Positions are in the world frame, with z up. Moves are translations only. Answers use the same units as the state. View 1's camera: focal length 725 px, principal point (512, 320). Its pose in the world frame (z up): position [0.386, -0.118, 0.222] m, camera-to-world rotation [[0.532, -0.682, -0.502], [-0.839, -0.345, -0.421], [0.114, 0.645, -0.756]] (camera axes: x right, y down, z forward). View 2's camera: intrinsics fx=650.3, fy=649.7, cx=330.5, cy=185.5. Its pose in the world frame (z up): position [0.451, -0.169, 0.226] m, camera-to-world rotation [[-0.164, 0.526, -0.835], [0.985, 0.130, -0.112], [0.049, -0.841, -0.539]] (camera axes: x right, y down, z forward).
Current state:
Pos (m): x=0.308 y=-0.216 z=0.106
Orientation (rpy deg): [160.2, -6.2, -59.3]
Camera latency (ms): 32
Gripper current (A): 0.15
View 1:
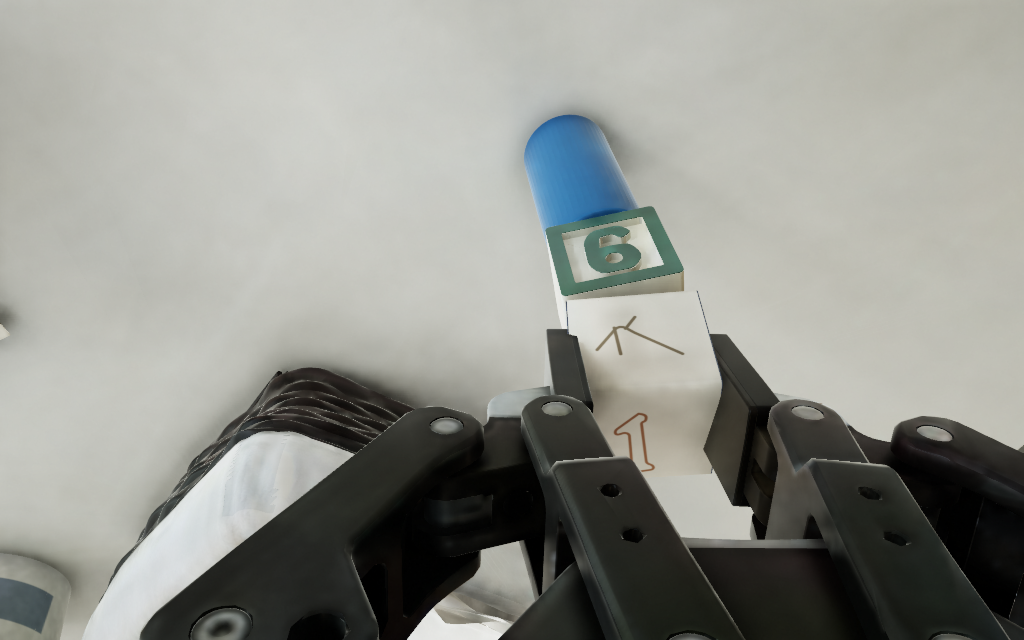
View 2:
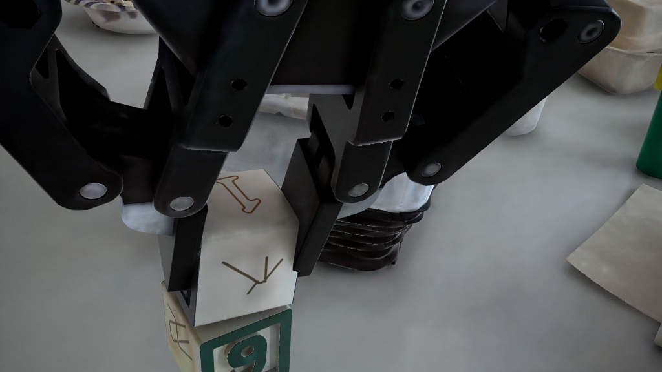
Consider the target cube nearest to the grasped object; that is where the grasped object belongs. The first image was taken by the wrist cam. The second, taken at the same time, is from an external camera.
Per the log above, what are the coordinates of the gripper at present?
x=0.308 y=-0.216 z=0.106

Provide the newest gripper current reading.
0.15 A

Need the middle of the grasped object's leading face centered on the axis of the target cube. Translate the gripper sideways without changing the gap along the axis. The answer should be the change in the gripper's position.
x=0.000 y=0.000 z=0.000
